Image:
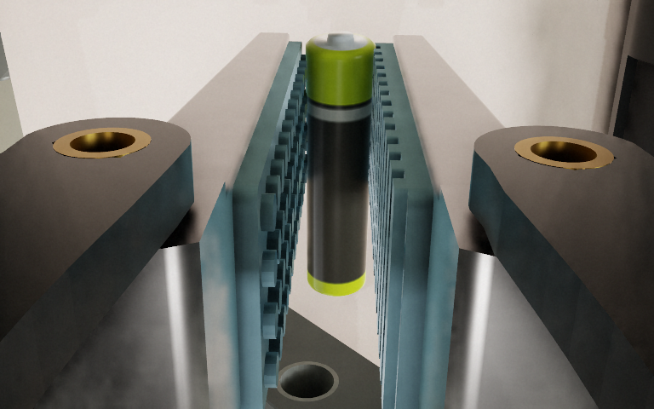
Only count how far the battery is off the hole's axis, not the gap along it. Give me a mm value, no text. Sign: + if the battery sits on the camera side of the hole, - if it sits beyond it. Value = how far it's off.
9.4

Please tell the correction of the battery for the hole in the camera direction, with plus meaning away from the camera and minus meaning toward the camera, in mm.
+9.4 mm

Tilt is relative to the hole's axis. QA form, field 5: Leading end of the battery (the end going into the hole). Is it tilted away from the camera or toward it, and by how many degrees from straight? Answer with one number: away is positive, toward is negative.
7°

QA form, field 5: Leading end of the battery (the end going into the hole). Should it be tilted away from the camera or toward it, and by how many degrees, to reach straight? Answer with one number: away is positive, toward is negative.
-7°

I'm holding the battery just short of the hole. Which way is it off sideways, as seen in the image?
Right.

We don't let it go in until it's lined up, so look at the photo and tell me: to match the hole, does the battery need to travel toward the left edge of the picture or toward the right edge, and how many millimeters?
Toward the left edge, 5.6 mm

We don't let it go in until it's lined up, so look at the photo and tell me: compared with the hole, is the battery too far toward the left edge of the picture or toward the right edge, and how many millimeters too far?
Toward the right edge, 5.6 mm
